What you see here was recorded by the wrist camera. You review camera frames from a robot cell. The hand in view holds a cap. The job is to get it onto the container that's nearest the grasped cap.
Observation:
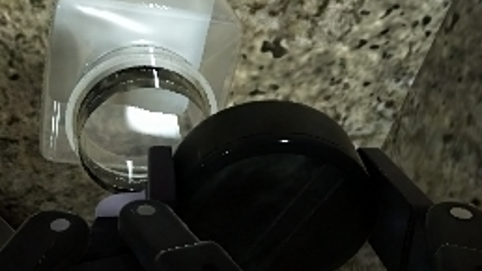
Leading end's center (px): (261, 177)
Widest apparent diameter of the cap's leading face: 189 px
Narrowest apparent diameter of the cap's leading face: 144 px
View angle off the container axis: 35°
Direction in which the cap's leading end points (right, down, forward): [0.04, -0.54, 0.84]
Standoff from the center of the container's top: 28.0 mm
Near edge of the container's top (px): (124, 87)
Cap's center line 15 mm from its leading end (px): (269, 212)
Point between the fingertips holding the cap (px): (258, 170)
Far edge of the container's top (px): (164, 199)
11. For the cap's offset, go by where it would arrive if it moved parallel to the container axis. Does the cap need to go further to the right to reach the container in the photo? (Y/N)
N
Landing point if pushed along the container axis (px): (238, 127)
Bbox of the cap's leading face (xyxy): [168, 98, 356, 244]
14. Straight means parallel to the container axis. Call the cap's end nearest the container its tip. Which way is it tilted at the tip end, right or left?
right
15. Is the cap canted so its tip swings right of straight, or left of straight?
Right
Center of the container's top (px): (146, 147)
